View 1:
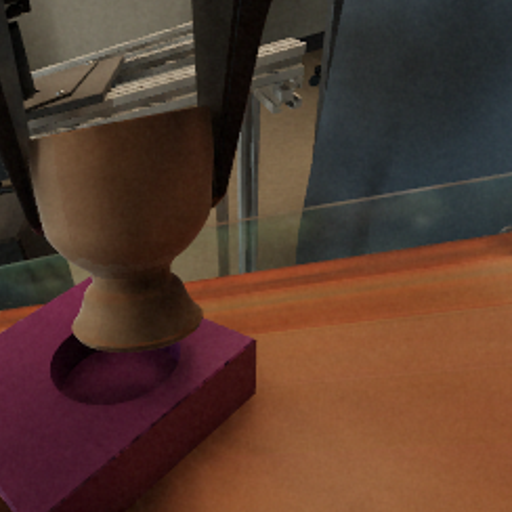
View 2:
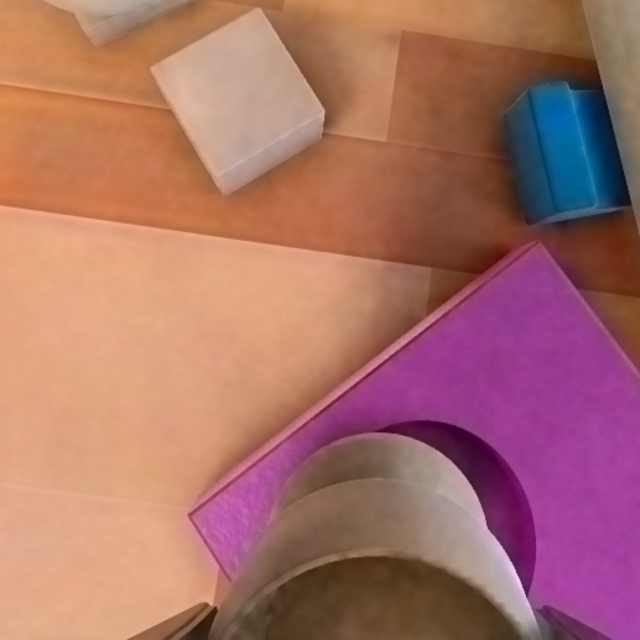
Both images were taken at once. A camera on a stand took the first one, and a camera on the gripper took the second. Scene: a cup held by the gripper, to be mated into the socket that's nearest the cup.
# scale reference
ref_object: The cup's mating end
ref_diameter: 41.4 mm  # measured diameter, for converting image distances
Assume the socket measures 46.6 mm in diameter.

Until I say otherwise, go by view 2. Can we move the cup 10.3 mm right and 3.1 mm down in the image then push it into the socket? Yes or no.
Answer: No. Tilt the cup's back end 5° right and 12° up in the image, pivoting on its leading end. Then make that move, and guide it straight in.
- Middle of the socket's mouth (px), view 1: (112, 355)
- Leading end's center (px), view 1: (136, 323)
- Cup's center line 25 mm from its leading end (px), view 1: (128, 246)
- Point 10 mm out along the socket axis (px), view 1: (107, 333)
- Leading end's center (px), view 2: (377, 542)
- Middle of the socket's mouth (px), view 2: (422, 544)
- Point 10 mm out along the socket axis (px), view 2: (429, 555)
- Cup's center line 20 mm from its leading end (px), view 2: (376, 595)
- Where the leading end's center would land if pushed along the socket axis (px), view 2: (371, 528)
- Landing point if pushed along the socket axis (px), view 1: (142, 355)
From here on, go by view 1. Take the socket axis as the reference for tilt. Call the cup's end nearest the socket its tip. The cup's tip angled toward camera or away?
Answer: toward
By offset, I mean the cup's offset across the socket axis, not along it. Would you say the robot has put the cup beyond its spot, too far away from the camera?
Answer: No
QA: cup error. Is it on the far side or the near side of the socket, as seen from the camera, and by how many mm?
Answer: Near side, 3.6 mm
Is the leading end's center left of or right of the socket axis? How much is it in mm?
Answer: 10.1 mm right
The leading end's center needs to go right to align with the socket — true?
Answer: No
